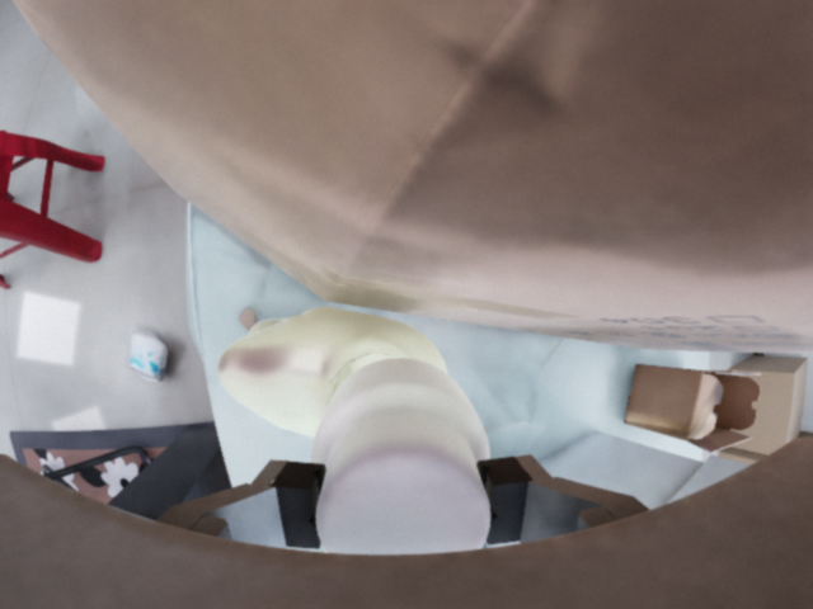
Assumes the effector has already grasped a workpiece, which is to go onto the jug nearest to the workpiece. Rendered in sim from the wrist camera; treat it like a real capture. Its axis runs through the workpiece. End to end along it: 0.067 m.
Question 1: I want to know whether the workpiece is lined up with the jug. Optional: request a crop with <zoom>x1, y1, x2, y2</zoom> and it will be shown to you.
<zoom>170, 249, 530, 609</zoom>
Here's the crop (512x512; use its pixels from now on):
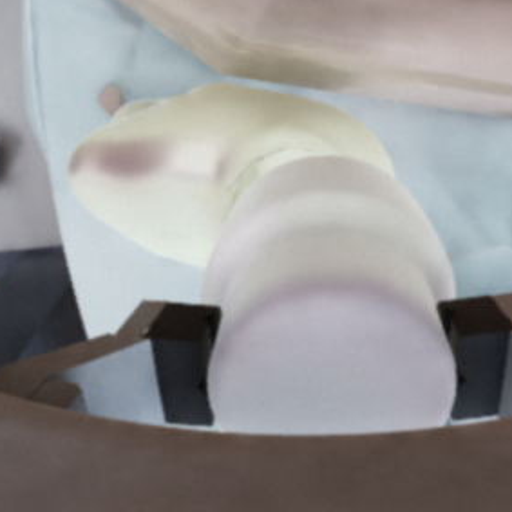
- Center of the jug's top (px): (296, 220)
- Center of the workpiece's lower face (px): (326, 255)
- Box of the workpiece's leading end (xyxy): [222, 154, 429, 344]
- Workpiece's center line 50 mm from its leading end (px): (330, 348)
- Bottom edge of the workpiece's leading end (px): (326, 344)
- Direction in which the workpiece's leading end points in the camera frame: [-0.03, 0.00, 1.00]
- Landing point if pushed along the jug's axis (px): (298, 223)
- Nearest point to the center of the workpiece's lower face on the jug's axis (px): (324, 252)
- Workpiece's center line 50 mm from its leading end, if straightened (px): (393, 331)
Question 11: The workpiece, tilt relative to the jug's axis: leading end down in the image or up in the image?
Up
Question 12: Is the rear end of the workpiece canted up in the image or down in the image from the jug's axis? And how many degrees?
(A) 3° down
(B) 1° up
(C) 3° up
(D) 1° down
A
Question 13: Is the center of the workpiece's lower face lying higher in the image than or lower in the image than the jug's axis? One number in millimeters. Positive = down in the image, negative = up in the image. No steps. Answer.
1
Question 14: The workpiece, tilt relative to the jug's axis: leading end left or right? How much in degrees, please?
Right, 13°
